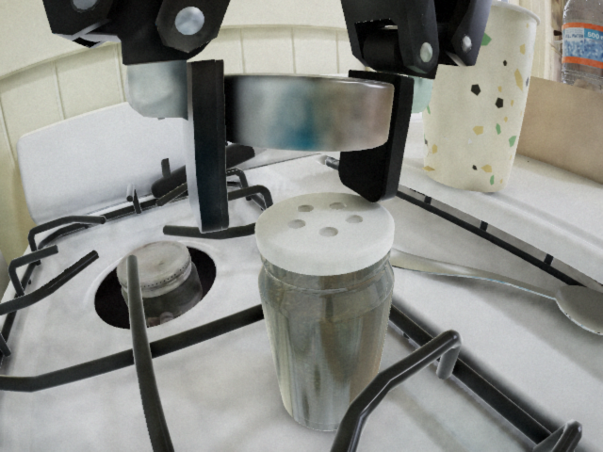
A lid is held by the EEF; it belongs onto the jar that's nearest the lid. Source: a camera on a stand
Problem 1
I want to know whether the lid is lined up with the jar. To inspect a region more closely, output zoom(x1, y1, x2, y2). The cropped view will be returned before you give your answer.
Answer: zoom(150, 0, 440, 290)
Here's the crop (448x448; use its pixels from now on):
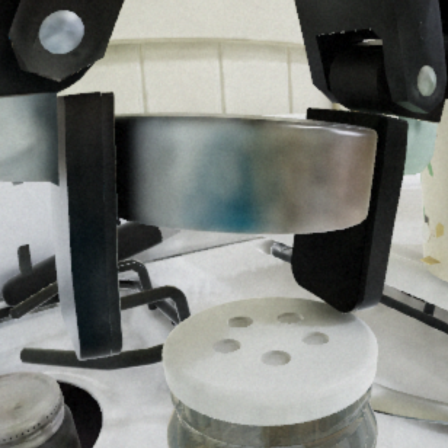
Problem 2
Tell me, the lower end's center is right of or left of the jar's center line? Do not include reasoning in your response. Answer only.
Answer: Left
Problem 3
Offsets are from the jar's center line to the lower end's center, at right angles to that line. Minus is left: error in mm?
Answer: -5.3 mm
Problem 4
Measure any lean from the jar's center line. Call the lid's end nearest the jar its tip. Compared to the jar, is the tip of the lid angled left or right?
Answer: Left.
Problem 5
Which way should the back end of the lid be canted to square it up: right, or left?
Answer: It should be canted left.
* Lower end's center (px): [232, 200]
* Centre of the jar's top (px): [269, 335]
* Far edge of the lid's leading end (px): [234, 180]
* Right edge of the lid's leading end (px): [363, 211]
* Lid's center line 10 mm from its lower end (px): [235, 139]
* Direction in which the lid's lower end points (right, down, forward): [-0.05, 0.87, 0.49]
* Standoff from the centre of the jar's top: 24.6 mm
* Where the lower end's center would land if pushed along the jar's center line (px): [240, 335]
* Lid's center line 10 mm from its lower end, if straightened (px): [228, 139]
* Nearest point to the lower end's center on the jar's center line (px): [264, 199]
